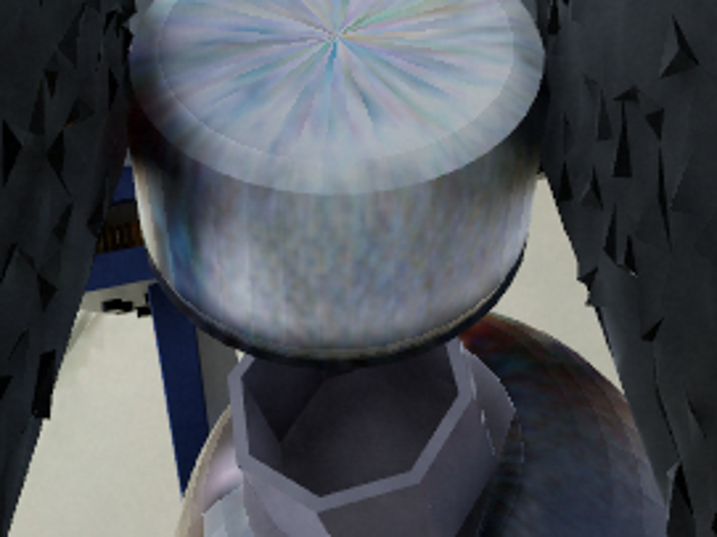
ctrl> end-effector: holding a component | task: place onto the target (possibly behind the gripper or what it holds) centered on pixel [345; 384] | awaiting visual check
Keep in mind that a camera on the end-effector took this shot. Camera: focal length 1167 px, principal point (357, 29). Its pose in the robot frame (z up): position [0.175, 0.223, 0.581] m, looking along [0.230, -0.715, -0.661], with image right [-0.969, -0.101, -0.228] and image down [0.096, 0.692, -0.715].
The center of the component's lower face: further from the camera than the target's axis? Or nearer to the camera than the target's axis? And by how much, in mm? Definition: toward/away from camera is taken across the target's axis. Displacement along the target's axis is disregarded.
nearer, 4 mm
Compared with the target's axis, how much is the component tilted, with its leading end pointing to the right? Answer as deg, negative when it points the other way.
-14
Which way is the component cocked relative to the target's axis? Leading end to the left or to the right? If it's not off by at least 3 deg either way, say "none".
left
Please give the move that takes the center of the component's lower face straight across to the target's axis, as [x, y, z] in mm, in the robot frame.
[6.7, -1.2, 0.0]
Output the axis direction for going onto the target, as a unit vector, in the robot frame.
[0.00, 0.00, -1.00]
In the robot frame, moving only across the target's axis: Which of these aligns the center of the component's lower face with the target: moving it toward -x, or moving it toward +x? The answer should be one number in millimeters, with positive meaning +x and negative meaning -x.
7
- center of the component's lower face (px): (336, 207)
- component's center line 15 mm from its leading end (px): (334, 70)
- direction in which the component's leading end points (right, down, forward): [0.00, 0.78, 0.62]
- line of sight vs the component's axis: 43 deg
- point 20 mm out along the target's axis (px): (294, 272)
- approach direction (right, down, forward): [0.23, 0.72, 0.66]
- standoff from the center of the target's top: 31 mm
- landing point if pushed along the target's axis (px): (408, 393)
